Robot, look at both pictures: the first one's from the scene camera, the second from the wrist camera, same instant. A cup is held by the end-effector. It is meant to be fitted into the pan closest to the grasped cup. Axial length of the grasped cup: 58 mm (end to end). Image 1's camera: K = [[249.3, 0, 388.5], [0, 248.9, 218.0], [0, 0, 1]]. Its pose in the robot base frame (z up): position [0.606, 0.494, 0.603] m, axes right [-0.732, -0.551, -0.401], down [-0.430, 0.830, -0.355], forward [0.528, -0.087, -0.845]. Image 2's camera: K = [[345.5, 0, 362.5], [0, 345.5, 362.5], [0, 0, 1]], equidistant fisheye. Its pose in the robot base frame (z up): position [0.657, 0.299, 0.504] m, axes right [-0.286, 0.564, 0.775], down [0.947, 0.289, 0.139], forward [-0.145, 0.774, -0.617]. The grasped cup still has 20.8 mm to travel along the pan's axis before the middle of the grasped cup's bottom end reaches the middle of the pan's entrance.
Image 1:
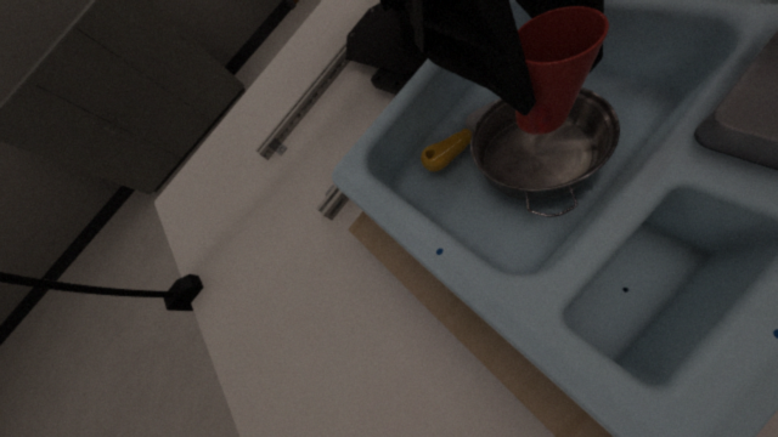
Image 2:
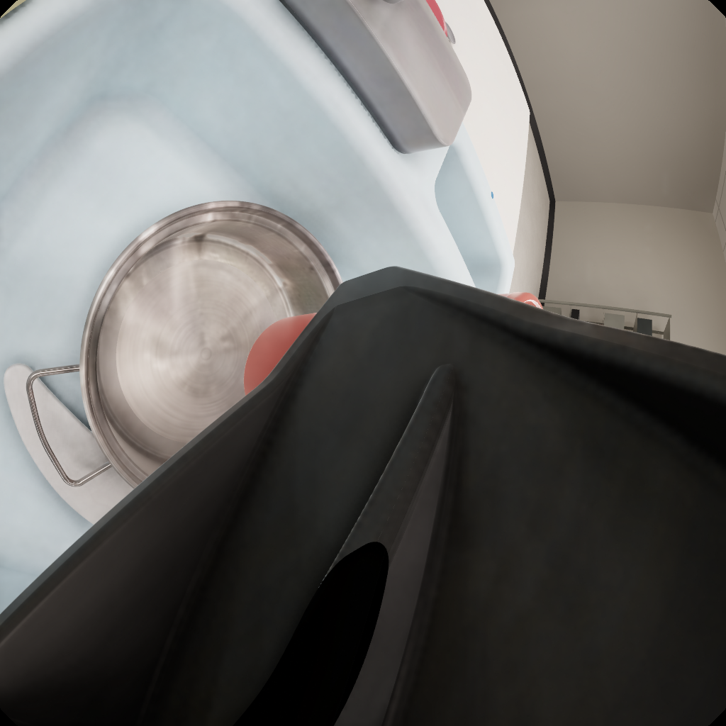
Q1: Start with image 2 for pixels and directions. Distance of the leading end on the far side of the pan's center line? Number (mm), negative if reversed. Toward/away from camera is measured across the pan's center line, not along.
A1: 1.4
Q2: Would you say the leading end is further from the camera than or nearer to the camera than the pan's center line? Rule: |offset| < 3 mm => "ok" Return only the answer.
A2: ok
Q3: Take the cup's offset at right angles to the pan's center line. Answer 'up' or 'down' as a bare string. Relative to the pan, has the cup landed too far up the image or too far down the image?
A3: up
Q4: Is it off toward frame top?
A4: Yes
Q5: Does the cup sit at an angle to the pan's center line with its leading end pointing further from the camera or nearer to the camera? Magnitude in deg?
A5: 3° further
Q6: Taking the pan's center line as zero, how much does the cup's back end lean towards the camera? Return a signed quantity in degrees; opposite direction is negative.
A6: 3
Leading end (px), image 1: (540, 117)
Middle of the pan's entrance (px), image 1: (536, 134)
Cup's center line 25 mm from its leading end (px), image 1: (546, 88)
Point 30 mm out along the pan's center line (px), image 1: (540, 106)
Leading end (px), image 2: (294, 375)
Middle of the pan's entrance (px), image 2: (246, 367)
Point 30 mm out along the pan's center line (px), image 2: (312, 385)
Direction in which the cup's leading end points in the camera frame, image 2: [-0.74, -0.12, 0.66]
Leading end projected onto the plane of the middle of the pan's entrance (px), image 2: (251, 364)
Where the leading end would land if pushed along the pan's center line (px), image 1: (537, 136)
